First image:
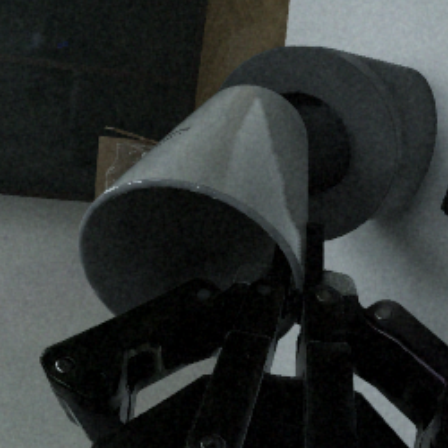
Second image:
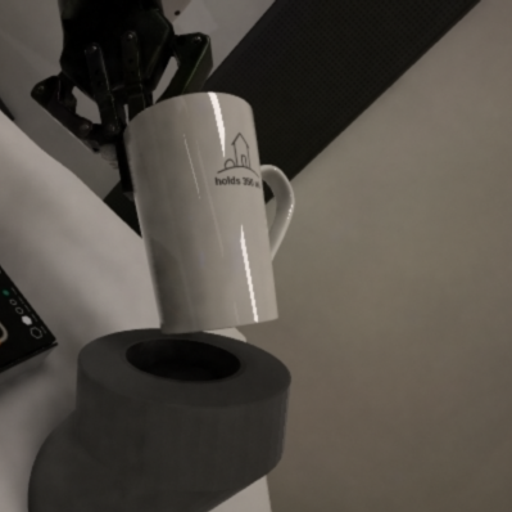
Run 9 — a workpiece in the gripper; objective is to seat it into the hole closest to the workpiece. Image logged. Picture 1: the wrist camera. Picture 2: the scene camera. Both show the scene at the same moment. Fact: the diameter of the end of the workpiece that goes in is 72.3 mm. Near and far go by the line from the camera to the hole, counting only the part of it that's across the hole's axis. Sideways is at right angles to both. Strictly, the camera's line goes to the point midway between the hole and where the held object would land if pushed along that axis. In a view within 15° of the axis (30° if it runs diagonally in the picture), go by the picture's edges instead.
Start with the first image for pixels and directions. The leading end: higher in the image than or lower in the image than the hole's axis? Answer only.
Higher
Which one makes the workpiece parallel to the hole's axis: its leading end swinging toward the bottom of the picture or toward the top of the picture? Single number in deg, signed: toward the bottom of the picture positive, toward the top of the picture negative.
17
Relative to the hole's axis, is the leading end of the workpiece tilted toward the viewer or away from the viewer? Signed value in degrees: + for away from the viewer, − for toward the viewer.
5
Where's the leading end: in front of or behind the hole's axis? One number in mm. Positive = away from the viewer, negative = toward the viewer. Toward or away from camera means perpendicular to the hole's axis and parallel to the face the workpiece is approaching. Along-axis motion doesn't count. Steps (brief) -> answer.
The first image: leading end at [249, 140], hole at [294, 149]
The second image: leading end at [218, 325], hole at [182, 356]
Let g be the gap along the axis, d the offset away from the first image's camera, and s the offset downward in the first image
s ≈ -18.3 mm
In the first image it looks 19.4 mm out along the axis: 0.38 g + 0.92 d + 0.08 s = 19.4
In the second image it looks 20.2 mm out along the axis: 0.94 g + 0.18 d + 0.29 s = 20.2
Solving: g = 24.8 mm, d = 12.5 mm
Answer: 12.5
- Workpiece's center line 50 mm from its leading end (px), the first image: [231, 180]
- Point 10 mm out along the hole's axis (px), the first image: [289, 152]
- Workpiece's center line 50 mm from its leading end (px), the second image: [205, 244]
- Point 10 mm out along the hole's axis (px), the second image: [183, 341]
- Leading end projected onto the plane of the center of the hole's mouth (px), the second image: [215, 365]
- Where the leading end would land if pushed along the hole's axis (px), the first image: [264, 133]
